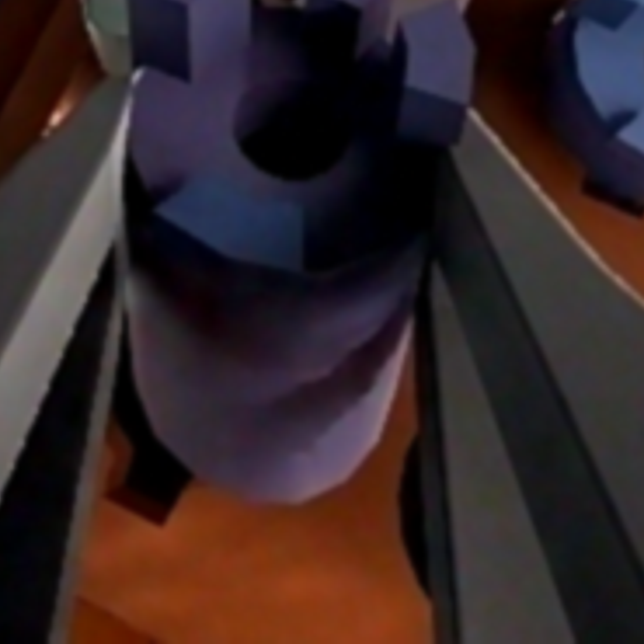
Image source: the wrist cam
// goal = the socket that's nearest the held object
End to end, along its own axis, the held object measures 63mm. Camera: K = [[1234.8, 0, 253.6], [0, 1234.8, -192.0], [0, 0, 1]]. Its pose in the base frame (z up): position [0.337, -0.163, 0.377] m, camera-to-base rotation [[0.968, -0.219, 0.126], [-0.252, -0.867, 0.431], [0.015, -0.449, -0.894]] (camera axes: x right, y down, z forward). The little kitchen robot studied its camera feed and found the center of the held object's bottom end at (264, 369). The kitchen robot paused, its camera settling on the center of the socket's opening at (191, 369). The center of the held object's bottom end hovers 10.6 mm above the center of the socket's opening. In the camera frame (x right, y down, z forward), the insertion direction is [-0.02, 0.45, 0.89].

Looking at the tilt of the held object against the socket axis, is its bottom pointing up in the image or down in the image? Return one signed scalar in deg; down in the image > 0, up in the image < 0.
20
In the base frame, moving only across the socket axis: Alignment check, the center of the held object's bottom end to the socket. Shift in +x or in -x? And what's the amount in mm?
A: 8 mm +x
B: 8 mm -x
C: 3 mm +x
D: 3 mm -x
B
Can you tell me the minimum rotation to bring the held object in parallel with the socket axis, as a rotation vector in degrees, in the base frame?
[19, -5, 0]
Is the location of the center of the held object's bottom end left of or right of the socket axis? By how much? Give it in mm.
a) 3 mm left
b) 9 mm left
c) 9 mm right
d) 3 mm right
c
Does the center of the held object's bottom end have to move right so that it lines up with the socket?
no
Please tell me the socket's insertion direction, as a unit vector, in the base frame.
[0.00, 0.00, -1.00]
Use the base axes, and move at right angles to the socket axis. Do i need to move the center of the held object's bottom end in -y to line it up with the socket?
no
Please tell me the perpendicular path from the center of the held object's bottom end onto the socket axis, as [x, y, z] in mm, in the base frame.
[-8.3, 2.6, 0.0]
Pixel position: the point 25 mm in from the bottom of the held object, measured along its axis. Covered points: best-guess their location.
(271, 267)
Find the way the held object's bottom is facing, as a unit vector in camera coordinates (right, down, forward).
[-0.02, 0.72, 0.69]
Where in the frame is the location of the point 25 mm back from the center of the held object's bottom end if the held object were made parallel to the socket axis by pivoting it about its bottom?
(270, 358)
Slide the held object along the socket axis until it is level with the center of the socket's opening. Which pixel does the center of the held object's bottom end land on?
(262, 373)
